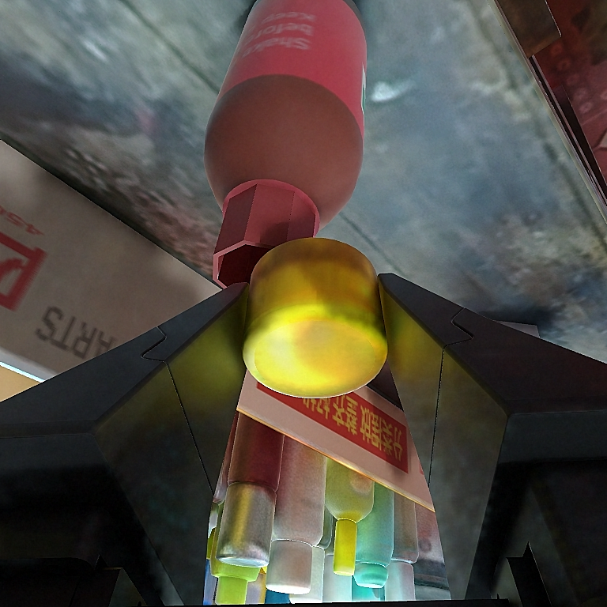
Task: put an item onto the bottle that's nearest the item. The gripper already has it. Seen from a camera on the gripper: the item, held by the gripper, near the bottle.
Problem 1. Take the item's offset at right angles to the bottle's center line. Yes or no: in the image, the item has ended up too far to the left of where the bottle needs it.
No
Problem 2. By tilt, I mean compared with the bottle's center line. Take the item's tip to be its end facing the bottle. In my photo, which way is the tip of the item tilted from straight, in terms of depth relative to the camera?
Away from the camera
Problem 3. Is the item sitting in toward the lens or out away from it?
in
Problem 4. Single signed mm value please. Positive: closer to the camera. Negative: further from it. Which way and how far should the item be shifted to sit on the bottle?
-6.4
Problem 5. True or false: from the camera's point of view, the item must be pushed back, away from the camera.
True
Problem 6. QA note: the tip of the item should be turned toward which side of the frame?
Right
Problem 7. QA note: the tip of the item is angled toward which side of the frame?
Left
